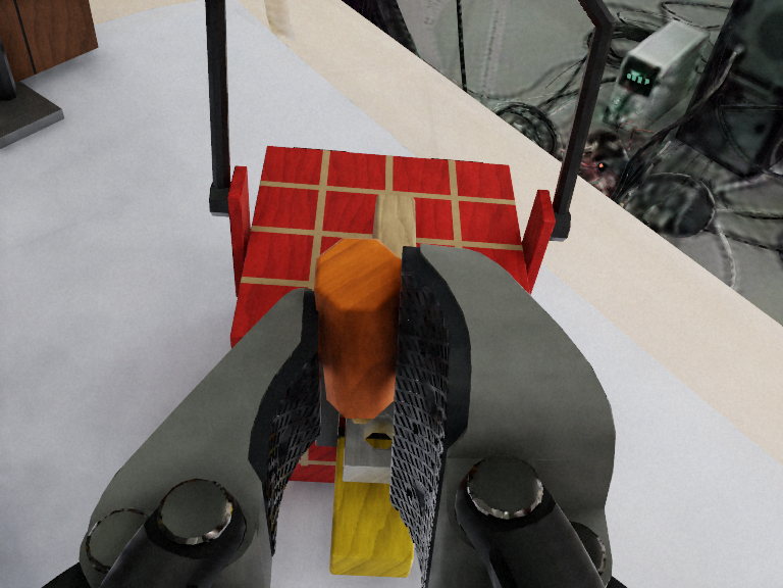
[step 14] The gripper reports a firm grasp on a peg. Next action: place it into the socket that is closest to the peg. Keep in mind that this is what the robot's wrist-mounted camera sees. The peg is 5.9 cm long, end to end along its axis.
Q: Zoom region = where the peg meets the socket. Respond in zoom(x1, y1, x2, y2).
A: zoom(230, 270, 480, 520)
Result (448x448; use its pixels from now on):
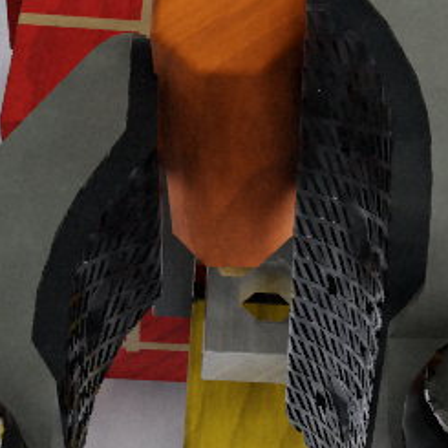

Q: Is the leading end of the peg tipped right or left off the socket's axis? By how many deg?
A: Right, 2 deg

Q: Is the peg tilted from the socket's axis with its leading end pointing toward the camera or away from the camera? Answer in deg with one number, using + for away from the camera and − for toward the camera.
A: +13

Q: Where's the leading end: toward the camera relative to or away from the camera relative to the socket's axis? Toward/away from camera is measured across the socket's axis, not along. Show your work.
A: Leading end at (234, 264), socket at (270, 291)
Gap along the axis ≈ 9.0 mm
Pushed straight in, it lands at (229, 304)
Its miss has a component of 18.2 px toward the camera
Scale that way ≈ 6.87 px/mm
Offset = 18.2 / 6.87 = 2.6 mm
So: Toward

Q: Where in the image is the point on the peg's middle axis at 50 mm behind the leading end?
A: (231, 56)

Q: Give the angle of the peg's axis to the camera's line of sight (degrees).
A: 21 deg

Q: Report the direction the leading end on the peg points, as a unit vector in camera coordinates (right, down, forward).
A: [-0.03, 0.51, 0.86]
